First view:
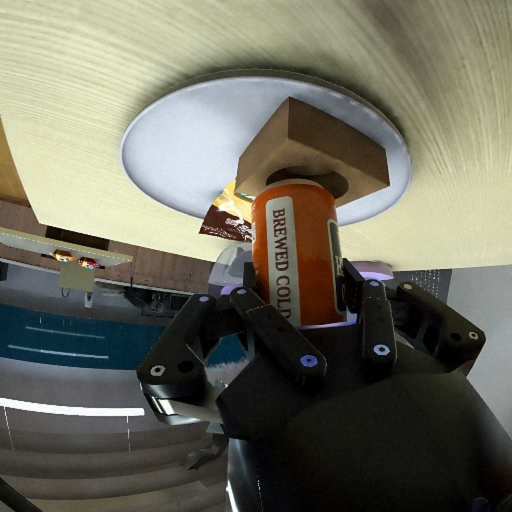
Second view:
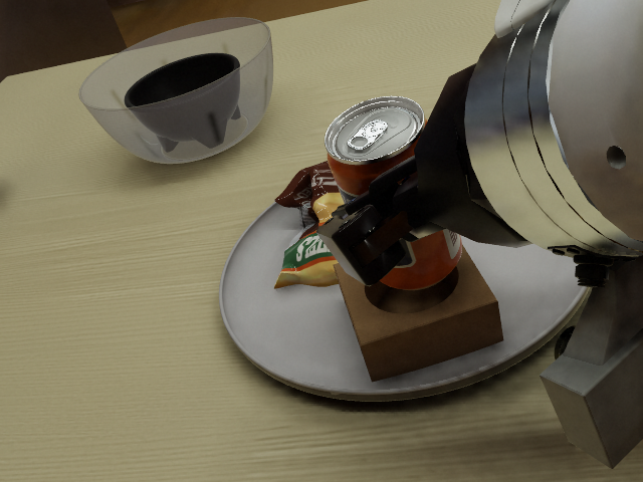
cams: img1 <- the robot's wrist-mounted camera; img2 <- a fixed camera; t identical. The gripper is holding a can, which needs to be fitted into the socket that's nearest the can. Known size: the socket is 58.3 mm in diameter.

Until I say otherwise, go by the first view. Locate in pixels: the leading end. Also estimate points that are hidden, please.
(291, 195)
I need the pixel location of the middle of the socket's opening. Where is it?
(307, 186)
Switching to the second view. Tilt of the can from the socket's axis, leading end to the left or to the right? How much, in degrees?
4 degrees right
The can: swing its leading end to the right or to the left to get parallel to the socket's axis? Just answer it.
left
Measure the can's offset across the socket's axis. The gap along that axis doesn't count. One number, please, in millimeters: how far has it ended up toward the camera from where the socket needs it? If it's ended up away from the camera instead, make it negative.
-8.1 mm
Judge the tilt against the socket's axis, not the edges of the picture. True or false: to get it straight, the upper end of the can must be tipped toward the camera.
False
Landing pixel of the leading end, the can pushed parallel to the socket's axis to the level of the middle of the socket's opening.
(420, 269)
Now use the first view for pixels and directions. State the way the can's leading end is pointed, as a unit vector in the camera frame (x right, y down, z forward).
[-0.03, -0.97, 0.24]
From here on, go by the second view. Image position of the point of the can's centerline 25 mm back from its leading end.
(408, 234)
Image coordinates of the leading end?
(418, 262)
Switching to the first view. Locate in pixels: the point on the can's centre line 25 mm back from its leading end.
(295, 228)
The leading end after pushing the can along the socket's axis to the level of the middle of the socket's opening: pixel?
(292, 187)
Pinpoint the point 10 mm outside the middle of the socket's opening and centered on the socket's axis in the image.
(307, 199)
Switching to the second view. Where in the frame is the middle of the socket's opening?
(410, 280)
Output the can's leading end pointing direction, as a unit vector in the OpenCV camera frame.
[0.31, 0.69, 0.66]
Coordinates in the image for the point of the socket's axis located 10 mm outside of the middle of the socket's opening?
(407, 268)
